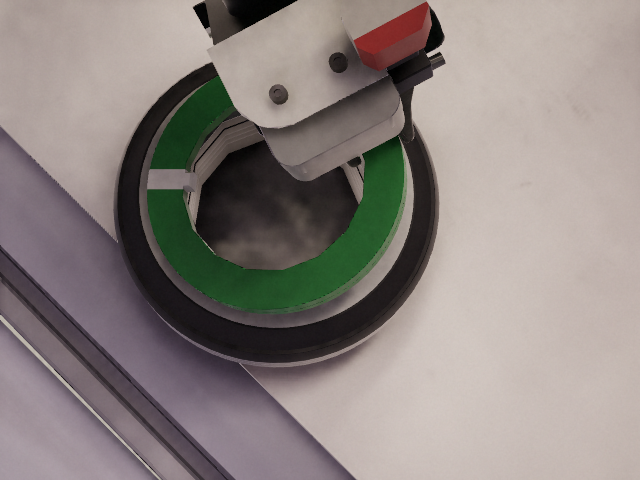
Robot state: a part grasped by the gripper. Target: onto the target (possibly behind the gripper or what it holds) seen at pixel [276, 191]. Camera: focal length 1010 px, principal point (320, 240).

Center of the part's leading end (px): (278, 186)
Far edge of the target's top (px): (272, 59)
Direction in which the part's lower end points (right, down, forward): [0.21, 0.26, 0.94]
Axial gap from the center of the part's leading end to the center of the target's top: 18.0 mm
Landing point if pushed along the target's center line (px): (278, 197)

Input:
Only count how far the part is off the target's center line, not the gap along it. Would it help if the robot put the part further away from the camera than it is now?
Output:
Yes

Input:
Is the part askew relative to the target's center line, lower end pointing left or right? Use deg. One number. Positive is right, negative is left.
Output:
+14

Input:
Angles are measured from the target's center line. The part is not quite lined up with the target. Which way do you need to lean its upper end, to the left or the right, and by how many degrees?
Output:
To the right, 14°

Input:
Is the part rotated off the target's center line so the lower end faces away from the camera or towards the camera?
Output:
Towards

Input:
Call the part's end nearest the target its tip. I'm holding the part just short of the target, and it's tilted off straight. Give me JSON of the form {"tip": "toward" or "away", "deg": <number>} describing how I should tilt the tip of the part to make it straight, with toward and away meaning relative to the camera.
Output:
{"tip": "away", "deg": 3}
